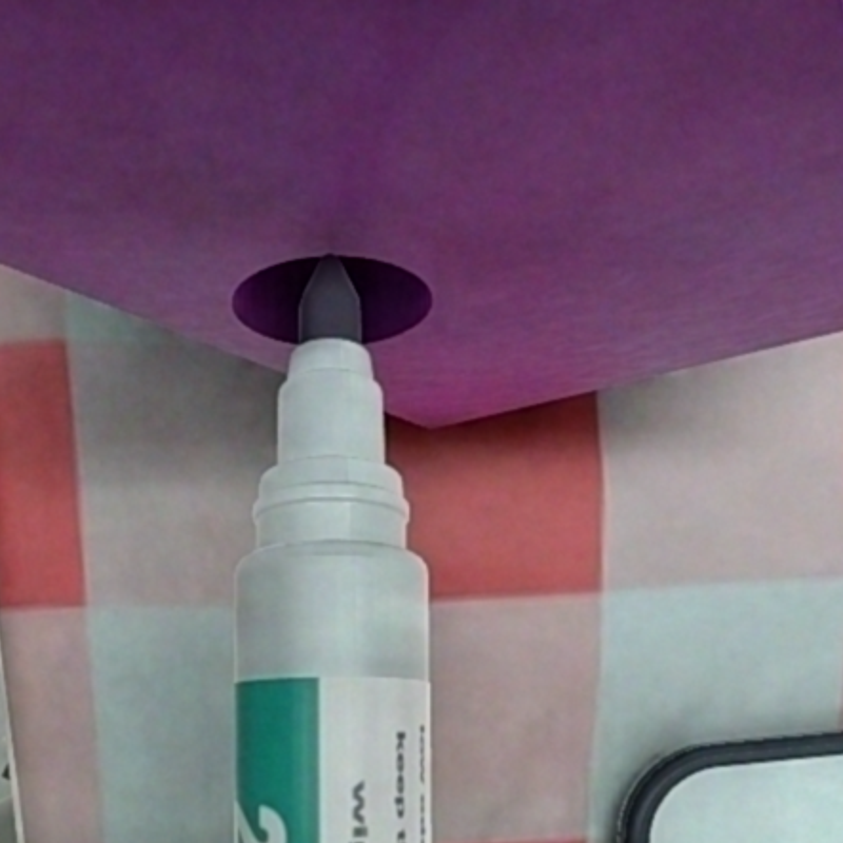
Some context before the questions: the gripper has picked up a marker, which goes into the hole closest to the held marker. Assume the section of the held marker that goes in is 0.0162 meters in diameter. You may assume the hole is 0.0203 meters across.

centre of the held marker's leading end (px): (329, 257)
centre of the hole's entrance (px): (332, 307)
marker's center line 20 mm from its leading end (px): (330, 493)
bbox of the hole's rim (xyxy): [231, 255, 432, 347]
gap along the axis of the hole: 0.0015 m
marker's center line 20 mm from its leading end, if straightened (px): (332, 500)
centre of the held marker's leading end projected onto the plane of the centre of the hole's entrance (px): (329, 238)

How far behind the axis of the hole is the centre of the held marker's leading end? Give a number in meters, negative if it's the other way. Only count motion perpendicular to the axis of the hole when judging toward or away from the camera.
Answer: -0.0129

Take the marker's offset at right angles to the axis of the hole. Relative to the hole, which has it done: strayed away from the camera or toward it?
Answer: toward

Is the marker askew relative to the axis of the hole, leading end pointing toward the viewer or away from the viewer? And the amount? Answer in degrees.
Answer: 7 degrees away
